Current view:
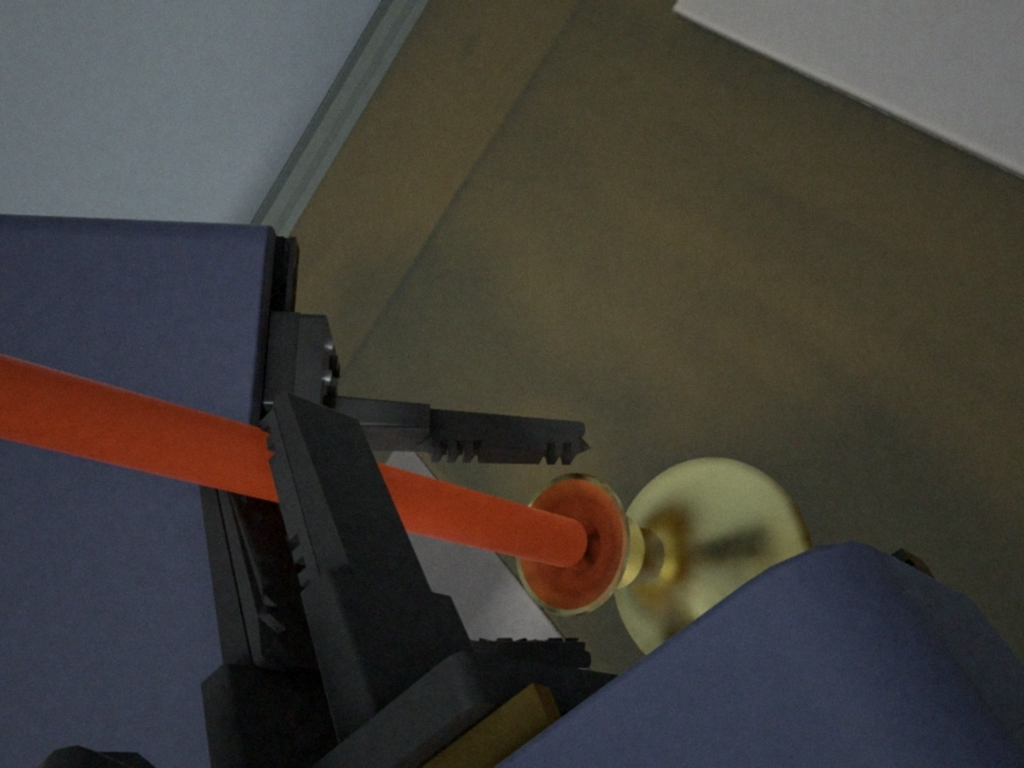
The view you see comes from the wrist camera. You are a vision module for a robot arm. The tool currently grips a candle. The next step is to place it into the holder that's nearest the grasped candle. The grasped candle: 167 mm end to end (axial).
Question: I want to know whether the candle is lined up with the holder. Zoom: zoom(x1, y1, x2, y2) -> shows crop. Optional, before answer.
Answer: zoom(430, 450, 690, 710)
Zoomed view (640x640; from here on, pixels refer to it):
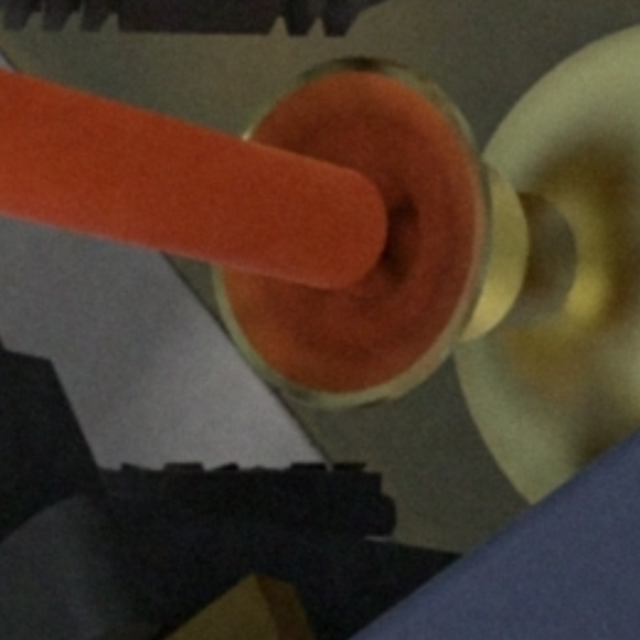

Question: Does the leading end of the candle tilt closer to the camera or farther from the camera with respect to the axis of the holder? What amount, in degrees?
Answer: Farther, 2 degrees

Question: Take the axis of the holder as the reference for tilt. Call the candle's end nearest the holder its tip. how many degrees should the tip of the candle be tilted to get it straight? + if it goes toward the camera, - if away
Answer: +2°

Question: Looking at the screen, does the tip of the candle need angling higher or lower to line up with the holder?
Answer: Higher

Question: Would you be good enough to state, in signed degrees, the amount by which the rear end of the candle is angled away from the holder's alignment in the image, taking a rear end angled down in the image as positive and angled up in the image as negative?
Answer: -3°

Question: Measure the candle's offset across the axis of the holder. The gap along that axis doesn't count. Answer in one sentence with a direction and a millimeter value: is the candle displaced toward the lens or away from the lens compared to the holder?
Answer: It is displaced 4.9 mm toward the lens.

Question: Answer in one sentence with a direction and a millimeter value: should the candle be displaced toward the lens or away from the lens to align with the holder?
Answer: It should be displaced 4.9 mm away from the lens.
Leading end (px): [341, 229]
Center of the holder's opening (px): [340, 229]
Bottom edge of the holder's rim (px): [315, 385]
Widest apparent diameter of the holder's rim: 310 px
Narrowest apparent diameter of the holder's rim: 243 px
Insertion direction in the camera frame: [0.65, 0.23, 0.73]
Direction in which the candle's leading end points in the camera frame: [0.61, 0.27, 0.74]
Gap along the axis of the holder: 6.2 mm
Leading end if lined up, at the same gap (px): [302, 223]
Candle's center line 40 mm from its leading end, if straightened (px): [55, 180]
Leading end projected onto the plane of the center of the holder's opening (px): [379, 236]
